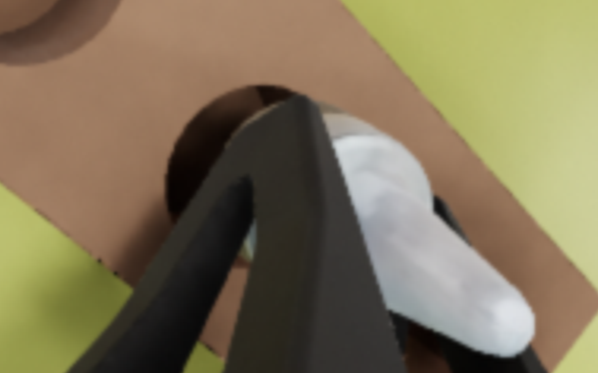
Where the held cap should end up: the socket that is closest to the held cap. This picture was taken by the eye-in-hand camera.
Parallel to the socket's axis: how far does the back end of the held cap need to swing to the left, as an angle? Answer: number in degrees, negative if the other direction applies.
0

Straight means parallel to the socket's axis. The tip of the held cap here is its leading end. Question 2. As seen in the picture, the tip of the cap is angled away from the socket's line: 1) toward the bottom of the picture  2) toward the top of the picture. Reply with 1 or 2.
2

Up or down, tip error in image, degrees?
Up 2°

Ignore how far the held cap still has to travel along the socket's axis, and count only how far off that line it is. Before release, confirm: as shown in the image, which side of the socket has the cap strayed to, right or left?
Right

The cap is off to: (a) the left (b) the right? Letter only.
b

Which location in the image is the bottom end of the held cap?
[293, 182]

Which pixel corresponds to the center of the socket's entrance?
[256, 177]

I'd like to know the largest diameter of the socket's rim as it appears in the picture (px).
190 px

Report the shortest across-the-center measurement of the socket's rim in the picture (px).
166 px

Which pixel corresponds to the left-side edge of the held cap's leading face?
[210, 195]

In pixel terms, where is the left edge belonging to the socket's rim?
[164, 191]

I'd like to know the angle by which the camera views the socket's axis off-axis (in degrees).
28 deg

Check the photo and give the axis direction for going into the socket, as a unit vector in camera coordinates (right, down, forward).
[-0.48, -0.18, 0.86]

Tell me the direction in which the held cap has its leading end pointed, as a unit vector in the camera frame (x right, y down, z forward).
[-0.47, -0.20, 0.86]

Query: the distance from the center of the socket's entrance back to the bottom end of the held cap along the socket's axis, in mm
11.7 mm

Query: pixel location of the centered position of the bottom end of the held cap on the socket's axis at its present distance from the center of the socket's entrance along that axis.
[285, 196]

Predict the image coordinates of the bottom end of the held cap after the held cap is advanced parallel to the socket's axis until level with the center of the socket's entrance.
[264, 164]

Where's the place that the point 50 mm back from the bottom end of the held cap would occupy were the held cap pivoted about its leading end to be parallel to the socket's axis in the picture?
[473, 293]
